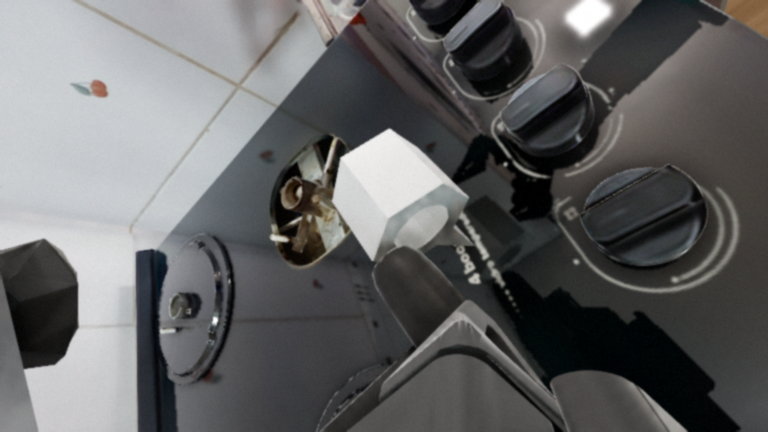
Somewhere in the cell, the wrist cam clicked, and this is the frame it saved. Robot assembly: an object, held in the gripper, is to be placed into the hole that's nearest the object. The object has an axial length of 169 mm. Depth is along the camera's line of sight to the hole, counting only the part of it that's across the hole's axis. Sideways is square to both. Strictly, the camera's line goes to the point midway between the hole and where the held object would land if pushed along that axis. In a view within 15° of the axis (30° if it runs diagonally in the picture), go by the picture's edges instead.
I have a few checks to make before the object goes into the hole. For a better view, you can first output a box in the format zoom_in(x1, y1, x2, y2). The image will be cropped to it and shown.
zoom_in(270, 120, 510, 360)
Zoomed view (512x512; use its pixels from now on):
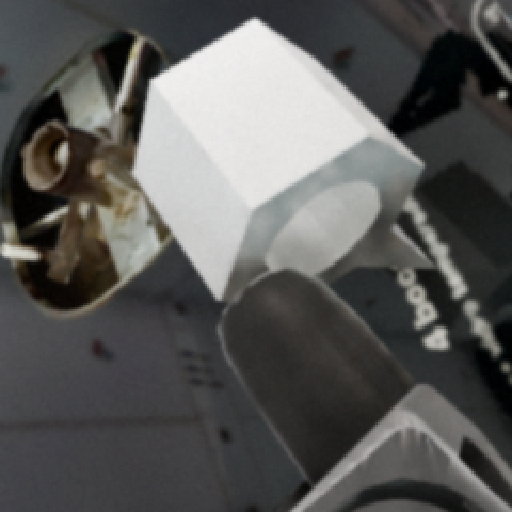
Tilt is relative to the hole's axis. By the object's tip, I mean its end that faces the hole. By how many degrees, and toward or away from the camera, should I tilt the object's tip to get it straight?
11 degrees, away from the camera.
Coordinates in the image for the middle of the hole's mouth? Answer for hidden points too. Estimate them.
[324, 232]
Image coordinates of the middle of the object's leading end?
[253, 291]
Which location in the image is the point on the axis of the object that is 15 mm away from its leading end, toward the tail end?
[298, 350]
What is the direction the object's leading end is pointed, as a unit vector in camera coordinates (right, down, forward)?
[-0.59, -0.71, 0.38]
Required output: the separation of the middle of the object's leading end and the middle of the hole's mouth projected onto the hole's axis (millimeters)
4
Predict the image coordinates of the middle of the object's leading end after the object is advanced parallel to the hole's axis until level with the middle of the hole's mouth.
[243, 277]
